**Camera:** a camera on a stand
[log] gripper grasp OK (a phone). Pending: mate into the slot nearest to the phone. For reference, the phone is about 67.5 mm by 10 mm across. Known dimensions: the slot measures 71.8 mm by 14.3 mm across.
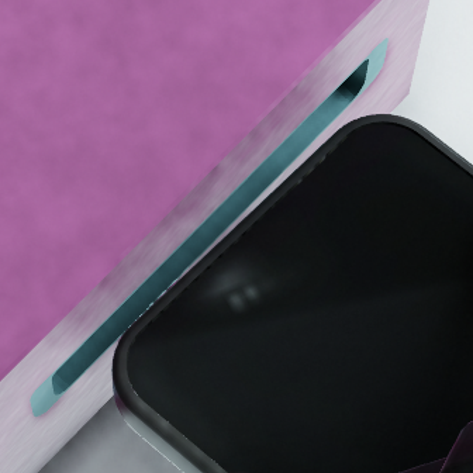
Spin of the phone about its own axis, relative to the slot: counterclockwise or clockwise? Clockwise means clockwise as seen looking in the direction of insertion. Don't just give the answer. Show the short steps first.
Across its leading end, its midline runs from (106, 358) to (356, 122)
Matched to the slot, that would run from (108, 368) to (356, 111)
So it's rolled about 7° clockwise
=> Clockwise
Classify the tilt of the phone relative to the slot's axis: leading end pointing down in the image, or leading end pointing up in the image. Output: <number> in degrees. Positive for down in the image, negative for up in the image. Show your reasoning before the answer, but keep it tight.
Leading end at (235, 237)
30 mm back along its center line: (379, 355)
If it were straight, that would be at (377, 363)
The difference has a component of 7.8 px up in the image
At about 6.51 px/mm, that's 7.8 / 6.51 = 1.2 mm
Its rear end leans asin(1.2 / 30) = 2° that way, so its leading end points down in the image
=> 2
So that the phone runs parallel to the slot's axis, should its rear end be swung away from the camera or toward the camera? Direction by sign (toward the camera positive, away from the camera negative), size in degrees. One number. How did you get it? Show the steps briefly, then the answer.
If it were straight, the phone would be seen about 78° from end-on
It's seen about 72° from end-on
Its rear end leans 78 - 72 = 6° toward the camera, so its leading end points away from the camera
=> -6
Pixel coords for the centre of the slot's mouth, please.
(213, 227)
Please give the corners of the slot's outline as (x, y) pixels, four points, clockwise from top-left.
(369, 55), (363, 89), (55, 400), (50, 376)
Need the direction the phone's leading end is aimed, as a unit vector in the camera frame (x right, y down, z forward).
[-0.75, -0.61, 0.26]
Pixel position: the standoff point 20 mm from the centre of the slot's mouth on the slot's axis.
(307, 310)
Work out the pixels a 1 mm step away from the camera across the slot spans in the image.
1.4
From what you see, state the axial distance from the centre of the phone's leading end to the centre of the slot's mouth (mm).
3.9 mm
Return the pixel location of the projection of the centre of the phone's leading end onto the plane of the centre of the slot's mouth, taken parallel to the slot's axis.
(216, 220)
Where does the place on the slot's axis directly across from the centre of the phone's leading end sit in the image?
(231, 243)
